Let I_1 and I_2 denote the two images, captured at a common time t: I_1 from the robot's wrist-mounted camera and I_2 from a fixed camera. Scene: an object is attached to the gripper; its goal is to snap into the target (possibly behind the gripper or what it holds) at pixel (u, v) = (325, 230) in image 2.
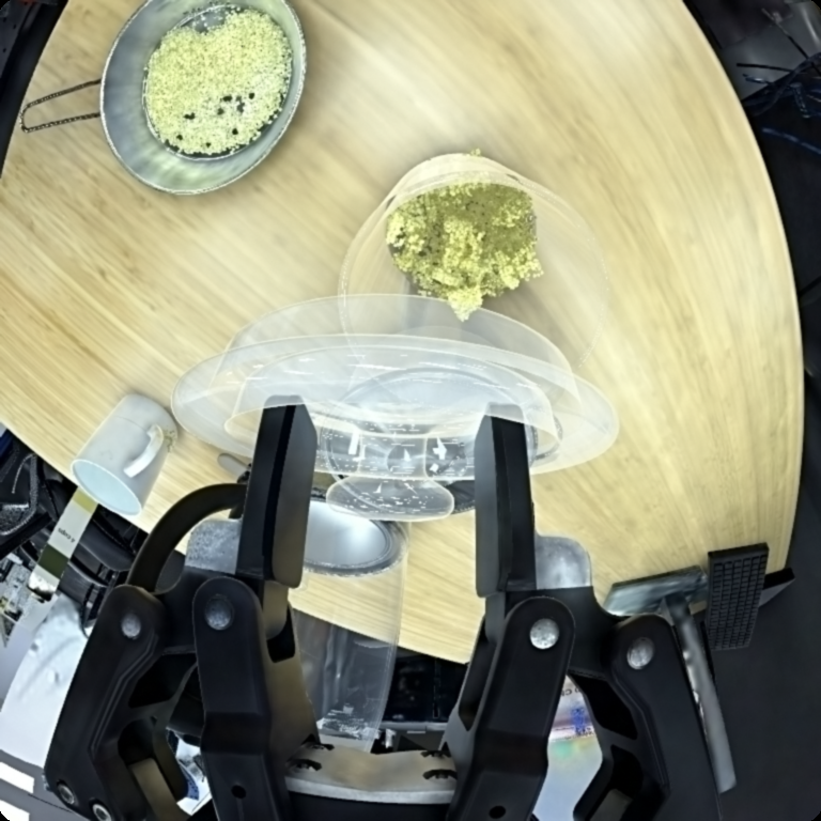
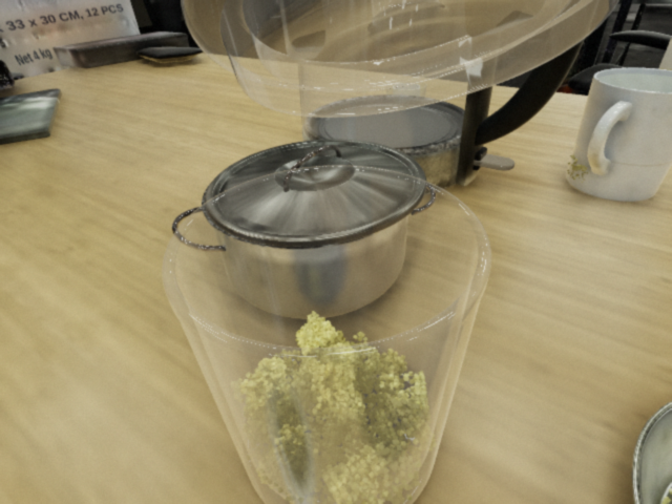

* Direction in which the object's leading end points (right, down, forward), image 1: [0.05, -0.96, 0.29]

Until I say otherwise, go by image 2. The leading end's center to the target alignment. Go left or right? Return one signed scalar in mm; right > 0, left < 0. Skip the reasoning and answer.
-21.0

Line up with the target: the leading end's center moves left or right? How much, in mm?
Left, 21.0 mm

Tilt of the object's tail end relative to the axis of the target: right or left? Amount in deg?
Left, 8.3°
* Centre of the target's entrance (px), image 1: (477, 313)
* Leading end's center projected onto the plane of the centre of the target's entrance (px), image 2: (402, 222)
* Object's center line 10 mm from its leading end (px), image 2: (406, 23)

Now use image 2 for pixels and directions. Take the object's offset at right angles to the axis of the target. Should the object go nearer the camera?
Yes

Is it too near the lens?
No
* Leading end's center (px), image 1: (396, 383)
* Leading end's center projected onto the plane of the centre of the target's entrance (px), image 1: (408, 304)
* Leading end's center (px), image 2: (412, 70)

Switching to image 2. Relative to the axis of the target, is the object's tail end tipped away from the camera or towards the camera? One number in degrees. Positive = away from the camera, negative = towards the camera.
30.6

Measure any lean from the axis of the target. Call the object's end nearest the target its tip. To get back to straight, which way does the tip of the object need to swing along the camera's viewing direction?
Away from the camera
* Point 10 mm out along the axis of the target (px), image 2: (323, 198)
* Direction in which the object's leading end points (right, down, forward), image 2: [0.15, 0.98, 0.10]
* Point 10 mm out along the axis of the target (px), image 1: (480, 329)

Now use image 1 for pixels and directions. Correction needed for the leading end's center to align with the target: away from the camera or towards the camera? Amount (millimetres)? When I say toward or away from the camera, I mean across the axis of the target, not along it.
Away, 3.3 mm

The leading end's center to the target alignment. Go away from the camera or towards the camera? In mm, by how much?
Away, 3.3 mm
